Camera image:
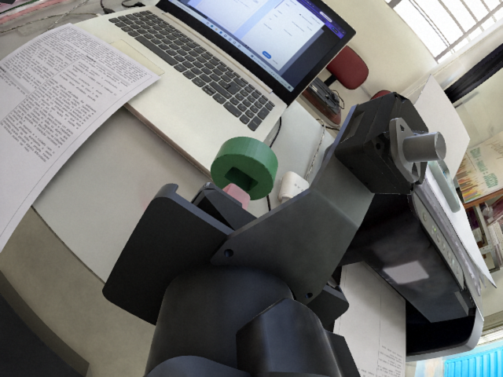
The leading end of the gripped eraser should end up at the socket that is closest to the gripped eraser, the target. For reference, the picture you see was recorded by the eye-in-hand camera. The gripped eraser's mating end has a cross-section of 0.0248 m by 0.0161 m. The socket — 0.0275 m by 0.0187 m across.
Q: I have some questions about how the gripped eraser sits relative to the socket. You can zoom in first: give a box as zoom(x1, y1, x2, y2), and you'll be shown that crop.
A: zoom(200, 140, 300, 240)
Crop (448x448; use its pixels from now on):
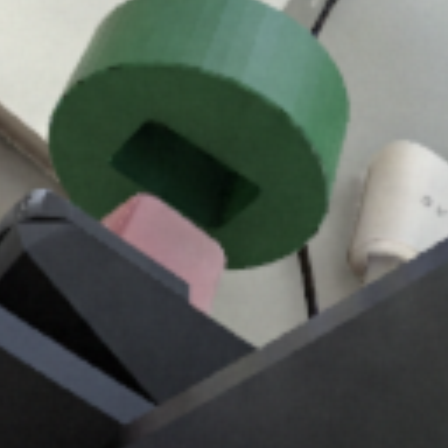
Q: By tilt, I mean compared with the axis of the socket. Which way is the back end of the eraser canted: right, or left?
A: It's canted left.
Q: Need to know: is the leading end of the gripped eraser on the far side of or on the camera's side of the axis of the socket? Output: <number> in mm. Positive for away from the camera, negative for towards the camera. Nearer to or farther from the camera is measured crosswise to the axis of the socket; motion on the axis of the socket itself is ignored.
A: +0.5
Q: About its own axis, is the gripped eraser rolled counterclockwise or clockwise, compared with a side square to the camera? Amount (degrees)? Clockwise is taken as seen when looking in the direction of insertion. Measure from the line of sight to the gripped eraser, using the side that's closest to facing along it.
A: clockwise, 19 deg
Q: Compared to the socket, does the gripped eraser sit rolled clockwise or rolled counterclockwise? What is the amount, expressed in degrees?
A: clockwise, 3 deg
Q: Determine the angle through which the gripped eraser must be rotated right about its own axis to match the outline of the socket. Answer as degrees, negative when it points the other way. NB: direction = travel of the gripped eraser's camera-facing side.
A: -3
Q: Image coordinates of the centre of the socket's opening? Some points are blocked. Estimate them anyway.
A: (184, 177)
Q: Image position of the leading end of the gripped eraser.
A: (166, 230)
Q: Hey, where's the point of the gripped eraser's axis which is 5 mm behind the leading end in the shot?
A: (157, 250)
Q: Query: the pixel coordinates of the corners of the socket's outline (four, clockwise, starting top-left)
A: (150, 115), (266, 190), (215, 232), (105, 163)
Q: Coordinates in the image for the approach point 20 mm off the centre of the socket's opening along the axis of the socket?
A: (156, 252)
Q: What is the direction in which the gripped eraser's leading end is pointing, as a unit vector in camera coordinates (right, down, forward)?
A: [0.30, -0.74, 0.60]
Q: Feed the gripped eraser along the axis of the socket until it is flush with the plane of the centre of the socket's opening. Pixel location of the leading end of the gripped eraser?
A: (185, 179)
